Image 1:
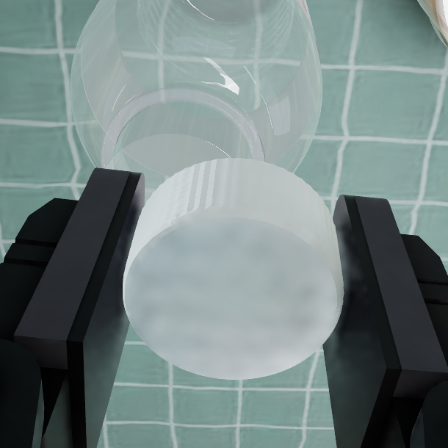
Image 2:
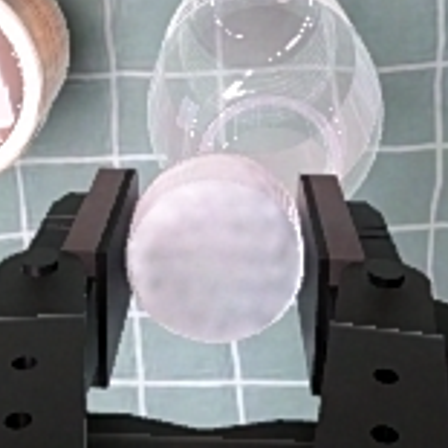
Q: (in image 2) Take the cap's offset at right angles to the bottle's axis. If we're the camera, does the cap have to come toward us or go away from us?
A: toward us
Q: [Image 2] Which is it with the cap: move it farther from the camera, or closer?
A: Move it closer to the camera, 1.7 mm.
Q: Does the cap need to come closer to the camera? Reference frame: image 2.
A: Yes.
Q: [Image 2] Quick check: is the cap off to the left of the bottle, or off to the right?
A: It's off to the left.
